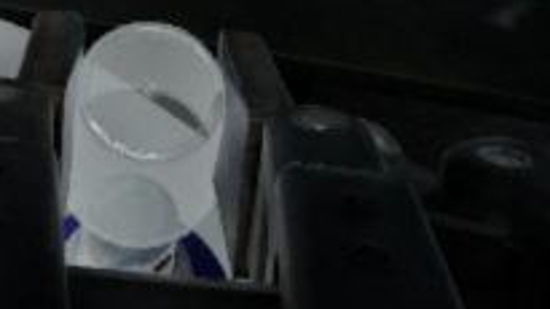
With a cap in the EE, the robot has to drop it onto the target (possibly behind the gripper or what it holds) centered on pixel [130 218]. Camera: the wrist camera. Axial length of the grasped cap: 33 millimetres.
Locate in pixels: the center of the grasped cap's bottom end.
(138, 163)
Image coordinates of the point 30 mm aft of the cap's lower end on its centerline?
(149, 96)
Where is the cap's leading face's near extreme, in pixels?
(127, 247)
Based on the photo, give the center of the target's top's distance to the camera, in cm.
18.8 cm
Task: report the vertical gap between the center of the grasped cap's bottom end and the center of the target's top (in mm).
18.3 mm
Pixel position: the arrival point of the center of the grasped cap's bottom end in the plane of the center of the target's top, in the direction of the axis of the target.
(132, 208)
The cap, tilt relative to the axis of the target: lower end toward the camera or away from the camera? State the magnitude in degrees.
Away, 7°
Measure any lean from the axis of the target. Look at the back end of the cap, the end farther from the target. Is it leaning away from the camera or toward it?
Toward it
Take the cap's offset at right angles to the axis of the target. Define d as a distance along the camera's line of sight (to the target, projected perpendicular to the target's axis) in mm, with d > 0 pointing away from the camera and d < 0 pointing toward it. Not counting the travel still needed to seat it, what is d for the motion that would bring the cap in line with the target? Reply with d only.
-1.9
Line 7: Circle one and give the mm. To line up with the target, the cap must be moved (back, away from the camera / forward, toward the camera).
Forward, toward the camera, 1.9 mm
